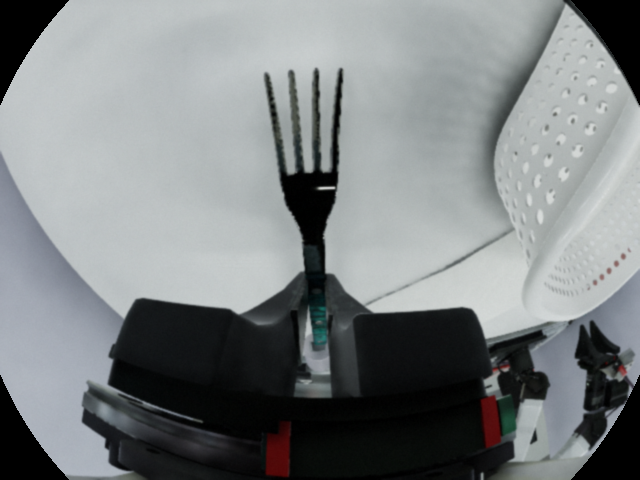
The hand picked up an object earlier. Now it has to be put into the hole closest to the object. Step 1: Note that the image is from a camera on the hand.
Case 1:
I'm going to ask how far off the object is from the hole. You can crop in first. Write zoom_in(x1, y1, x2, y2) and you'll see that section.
zoom_in(280, 300, 380, 400)
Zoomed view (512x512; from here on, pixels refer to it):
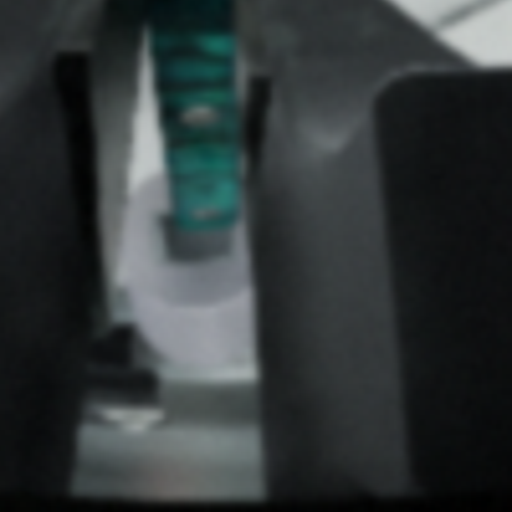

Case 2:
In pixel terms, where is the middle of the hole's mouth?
(193, 235)

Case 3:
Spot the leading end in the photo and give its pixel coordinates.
(206, 211)

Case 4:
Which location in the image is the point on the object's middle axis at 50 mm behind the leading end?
(197, 108)

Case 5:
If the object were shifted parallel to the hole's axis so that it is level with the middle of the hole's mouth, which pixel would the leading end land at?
(206, 216)

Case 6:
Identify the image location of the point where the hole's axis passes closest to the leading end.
(193, 231)

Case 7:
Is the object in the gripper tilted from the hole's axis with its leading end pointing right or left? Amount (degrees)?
left, 1°

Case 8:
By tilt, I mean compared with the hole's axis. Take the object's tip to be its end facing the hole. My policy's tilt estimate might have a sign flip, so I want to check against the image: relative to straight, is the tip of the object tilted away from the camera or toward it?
The tip is tilted away from the camera.

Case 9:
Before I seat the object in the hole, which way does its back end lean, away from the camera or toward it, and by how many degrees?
Toward the camera, by 2 degrees.

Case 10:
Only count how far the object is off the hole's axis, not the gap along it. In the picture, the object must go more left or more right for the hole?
More left

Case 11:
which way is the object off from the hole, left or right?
right

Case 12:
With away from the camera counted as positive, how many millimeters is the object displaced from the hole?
3.7 mm

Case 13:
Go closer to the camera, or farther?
Closer.

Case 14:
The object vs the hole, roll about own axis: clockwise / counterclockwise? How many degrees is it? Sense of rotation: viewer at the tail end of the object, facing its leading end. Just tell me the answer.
counterclockwise, 1°
